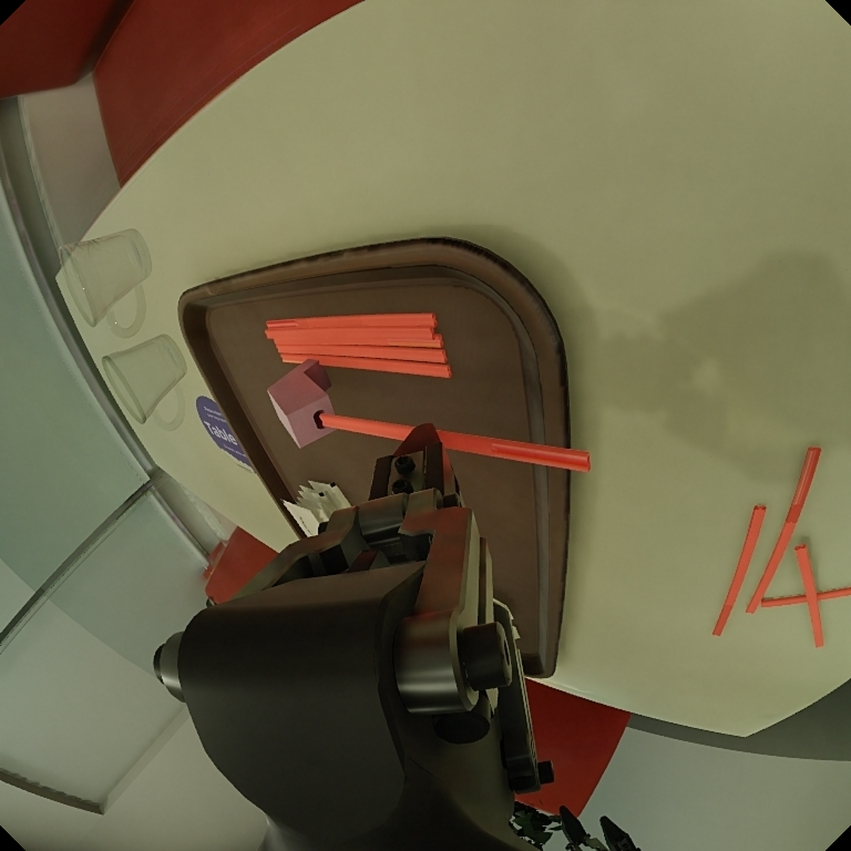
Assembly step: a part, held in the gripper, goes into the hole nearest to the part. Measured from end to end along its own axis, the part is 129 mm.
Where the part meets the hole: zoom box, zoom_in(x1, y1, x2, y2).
zoom_in(270, 380, 390, 500)
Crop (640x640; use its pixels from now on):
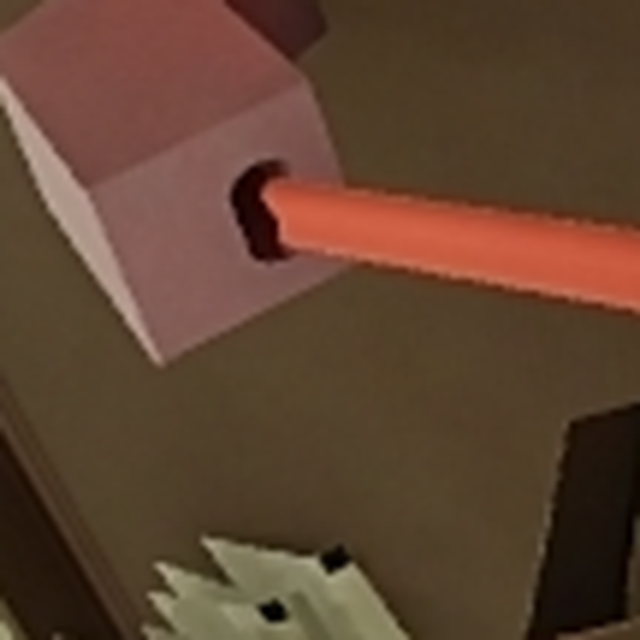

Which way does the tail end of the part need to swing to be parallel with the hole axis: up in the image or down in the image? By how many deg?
Down, 12 degrees

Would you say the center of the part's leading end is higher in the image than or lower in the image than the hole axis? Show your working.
Leading end at (283, 212), hole at (272, 211)
Gap along the axis ≈ 5.5 mm
Pushed straight in, it lands at (263, 190)
Its miss has a component of 22.7 px up in the image
Scale that way ≈ 9.7 px/mm
Offset = 22.7 / 9.7 = 2.3 mm
Answer: Higher

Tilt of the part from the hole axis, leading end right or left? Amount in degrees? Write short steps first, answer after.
Leading end at (283, 212)
30 mm back along its center line: (488, 246)
If it were straight, that would be at (412, 348)
The difference has a component of 94.9 px right
At about 11.68 px/mm, that's 94.9 / 11.68 = 8.1 mm
Its tail end leans asin(8.1 / 30) = 16° that way, so its leading end points left
Answer: Left, 16 degrees
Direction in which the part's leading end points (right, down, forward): [-0.74, -0.10, 0.66]
